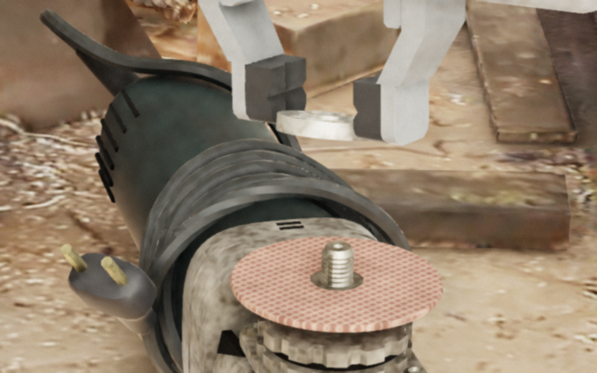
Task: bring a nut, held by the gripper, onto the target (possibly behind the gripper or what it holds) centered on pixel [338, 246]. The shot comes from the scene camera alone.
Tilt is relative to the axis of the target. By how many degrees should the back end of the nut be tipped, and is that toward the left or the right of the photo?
3°, toward the left.
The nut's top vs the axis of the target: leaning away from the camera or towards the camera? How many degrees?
away, 15°
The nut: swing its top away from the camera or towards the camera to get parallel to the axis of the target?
towards
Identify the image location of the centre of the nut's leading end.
[326, 133]
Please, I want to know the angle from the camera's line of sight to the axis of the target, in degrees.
66°
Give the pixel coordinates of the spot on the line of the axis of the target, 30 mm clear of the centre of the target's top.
[342, 152]
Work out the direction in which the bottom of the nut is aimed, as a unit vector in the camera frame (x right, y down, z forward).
[-0.09, 0.99, 0.13]
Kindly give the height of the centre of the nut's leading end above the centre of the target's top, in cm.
3.55 cm
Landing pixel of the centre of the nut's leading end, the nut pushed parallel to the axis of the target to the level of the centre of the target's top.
[322, 244]
